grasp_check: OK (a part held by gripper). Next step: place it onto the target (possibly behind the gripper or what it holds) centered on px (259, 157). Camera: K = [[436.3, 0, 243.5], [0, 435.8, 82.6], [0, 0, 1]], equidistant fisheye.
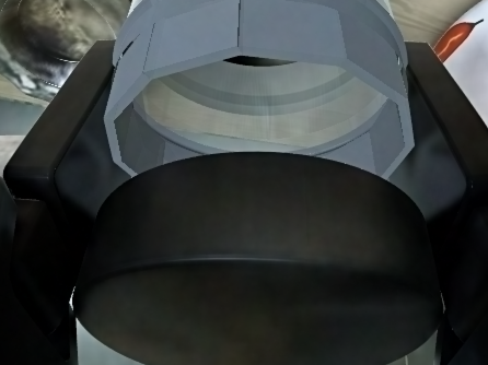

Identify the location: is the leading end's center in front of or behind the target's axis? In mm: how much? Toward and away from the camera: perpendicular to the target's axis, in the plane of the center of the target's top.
11.2 mm behind

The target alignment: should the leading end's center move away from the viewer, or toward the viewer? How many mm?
11.2 mm toward

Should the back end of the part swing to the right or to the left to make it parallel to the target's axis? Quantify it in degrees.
1.0° right

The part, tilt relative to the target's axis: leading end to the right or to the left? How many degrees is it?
1.0° right

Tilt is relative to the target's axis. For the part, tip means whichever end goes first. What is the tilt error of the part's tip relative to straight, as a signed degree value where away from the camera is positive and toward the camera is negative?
+12.7°

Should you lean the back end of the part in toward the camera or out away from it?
away
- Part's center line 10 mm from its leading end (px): [259, 322]
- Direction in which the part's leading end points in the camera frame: [0.04, -0.61, 0.79]
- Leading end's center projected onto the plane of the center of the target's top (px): [260, 191]
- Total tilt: 12.7°
